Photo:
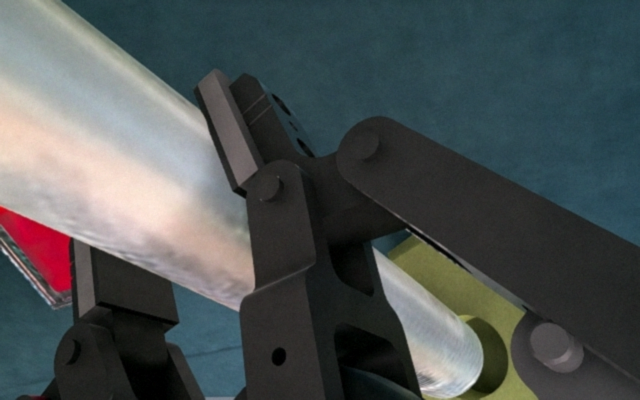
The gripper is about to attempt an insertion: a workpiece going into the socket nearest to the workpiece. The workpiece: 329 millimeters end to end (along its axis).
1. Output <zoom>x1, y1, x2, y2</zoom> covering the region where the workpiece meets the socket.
<zoom>380, 230, 550, 400</zoom>
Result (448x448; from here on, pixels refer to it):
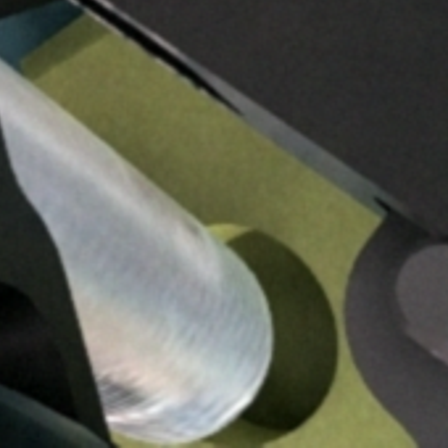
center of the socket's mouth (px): (227, 334)
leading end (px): (173, 338)
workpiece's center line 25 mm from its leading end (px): (109, 299)
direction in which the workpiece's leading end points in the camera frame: [0.57, 0.45, 0.69]
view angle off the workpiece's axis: 26°
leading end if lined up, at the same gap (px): (198, 338)
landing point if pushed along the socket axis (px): (203, 334)

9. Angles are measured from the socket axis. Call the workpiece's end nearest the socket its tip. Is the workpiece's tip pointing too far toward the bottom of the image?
Yes

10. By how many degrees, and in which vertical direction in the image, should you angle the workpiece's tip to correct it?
16° up

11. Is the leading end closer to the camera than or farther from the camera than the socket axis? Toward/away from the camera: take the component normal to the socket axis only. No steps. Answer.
farther
